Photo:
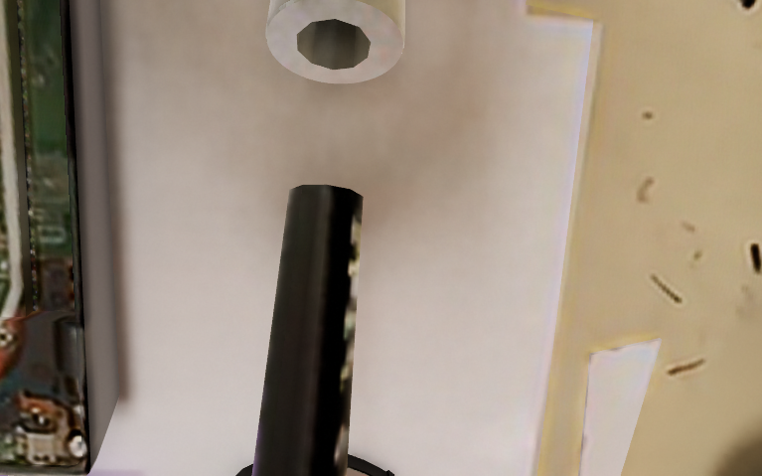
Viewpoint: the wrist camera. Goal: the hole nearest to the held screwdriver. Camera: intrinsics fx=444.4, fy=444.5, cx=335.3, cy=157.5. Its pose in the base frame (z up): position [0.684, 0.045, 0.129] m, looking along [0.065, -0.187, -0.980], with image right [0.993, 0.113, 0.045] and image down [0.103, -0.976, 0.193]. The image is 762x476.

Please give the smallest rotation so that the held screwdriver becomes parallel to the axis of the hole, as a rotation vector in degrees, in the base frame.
[-7, 0, 0]
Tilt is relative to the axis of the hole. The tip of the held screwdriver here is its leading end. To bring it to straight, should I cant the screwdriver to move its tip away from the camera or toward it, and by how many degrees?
Tip away from the camera, 7°
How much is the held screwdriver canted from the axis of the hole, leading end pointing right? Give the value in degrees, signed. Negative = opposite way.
1
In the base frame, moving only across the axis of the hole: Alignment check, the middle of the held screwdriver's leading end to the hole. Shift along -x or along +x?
-x
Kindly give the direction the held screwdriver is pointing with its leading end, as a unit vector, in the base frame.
[0.00, 0.89, -0.46]
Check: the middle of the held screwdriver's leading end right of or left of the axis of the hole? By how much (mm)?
right, 0.7 mm
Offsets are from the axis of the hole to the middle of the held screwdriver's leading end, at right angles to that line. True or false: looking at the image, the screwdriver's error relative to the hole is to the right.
True
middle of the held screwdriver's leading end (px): [327, 194]
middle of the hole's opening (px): [334, 46]
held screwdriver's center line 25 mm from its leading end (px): [306, 415]
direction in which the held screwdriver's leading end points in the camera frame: [0.09, -0.96, 0.28]
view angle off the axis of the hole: 53°
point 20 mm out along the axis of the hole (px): [323, 172]
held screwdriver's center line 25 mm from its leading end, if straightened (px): [309, 421]
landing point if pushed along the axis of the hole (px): [339, 46]
